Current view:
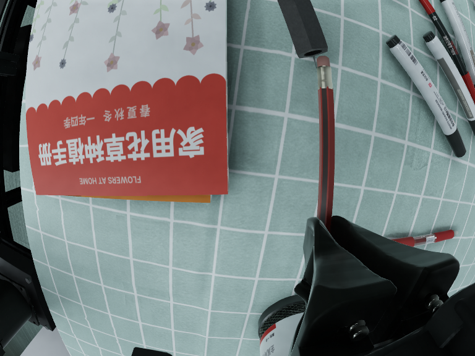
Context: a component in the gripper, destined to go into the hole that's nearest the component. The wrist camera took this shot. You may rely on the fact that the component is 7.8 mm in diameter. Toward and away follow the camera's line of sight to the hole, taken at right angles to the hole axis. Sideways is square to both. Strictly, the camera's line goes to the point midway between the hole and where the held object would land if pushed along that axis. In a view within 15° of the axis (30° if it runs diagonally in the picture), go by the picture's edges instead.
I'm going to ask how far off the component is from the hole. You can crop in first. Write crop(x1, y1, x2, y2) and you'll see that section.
crop(260, 20, 360, 120)
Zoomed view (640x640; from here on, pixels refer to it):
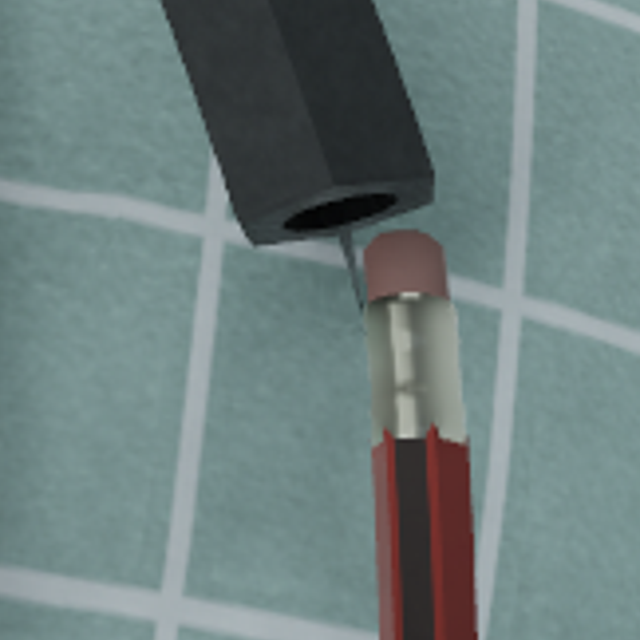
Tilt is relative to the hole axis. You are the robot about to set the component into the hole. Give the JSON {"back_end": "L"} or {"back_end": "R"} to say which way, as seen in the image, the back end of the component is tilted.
{"back_end": "L"}
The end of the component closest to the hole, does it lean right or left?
It leans right.
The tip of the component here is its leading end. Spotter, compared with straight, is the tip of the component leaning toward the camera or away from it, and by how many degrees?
Away from the camera, 12°
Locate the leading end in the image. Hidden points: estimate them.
(403, 242)
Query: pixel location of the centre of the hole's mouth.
(340, 212)
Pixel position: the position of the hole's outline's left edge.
(281, 228)
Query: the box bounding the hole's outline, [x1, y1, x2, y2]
[282, 193, 397, 231]
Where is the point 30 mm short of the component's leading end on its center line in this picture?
(426, 597)
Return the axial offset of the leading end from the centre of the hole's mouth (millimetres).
3.6 mm
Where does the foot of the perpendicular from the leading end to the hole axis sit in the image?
(353, 253)
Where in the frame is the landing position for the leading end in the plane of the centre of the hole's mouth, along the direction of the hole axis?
(390, 201)
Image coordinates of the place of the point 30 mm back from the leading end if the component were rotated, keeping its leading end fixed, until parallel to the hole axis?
(499, 594)
